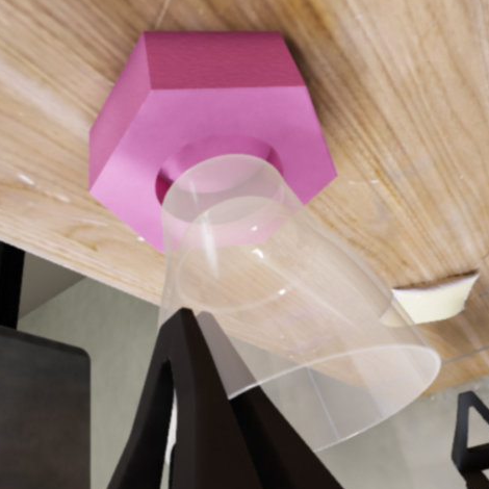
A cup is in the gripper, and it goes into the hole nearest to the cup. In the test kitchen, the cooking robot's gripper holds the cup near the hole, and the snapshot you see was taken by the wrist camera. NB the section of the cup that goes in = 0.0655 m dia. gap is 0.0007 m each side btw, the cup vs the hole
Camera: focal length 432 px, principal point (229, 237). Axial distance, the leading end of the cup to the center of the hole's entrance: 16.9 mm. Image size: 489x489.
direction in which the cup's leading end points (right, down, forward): [-0.27, -0.72, 0.64]
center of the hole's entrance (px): (220, 184)
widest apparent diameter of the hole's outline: 130 px
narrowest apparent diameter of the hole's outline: 89 px

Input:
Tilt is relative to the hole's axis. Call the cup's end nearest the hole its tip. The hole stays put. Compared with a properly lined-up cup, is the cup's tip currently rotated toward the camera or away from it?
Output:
The tip is rotated 4° away from the camera.

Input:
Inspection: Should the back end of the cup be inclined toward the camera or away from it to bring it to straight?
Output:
The back end should be inclined 4° away from the camera.
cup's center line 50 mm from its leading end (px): (254, 284)
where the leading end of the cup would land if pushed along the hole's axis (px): (217, 177)
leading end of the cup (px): (222, 202)

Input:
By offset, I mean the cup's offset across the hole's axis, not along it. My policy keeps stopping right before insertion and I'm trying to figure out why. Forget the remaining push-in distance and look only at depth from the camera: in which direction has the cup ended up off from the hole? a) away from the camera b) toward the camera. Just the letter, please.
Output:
b

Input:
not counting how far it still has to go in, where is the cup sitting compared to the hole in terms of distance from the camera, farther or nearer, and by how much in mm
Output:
nearer, 5.6 mm
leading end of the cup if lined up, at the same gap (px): (226, 209)
